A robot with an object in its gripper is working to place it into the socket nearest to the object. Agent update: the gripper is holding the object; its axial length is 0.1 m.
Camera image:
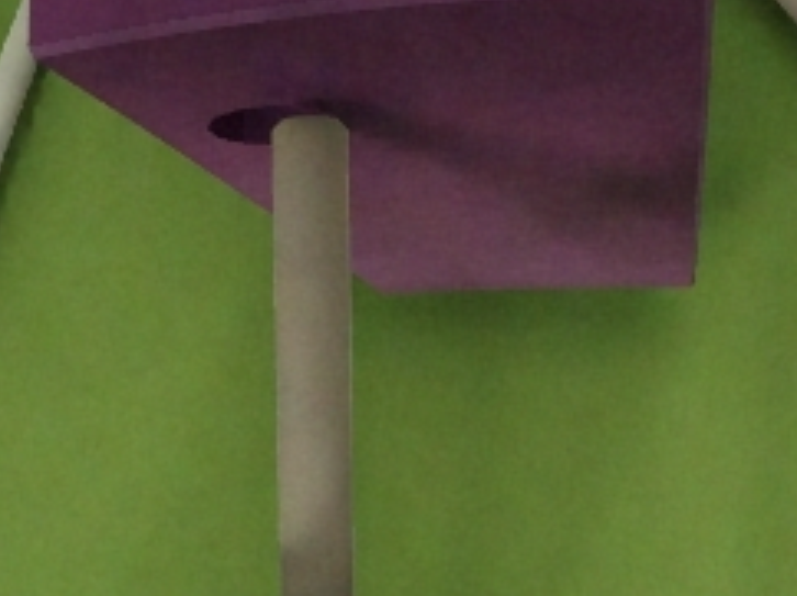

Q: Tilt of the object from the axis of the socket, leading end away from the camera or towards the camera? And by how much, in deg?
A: 5 deg towards
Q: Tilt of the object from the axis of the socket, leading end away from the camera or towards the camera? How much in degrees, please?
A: 5 deg towards
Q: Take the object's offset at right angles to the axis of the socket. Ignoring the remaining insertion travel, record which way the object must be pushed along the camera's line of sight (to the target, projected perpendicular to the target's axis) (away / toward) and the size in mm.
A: Away, 4.7 mm
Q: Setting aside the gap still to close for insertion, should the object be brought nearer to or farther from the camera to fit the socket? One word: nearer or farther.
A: farther
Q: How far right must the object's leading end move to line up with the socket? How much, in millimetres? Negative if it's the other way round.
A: -1.9
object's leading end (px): (309, 121)
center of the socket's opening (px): (275, 126)
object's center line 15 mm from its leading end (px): (314, 381)
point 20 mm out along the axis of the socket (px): (282, 453)
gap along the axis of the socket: 1.2 mm
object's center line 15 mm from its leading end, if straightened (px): (315, 380)
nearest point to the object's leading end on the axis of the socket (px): (276, 145)
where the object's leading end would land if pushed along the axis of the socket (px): (309, 101)
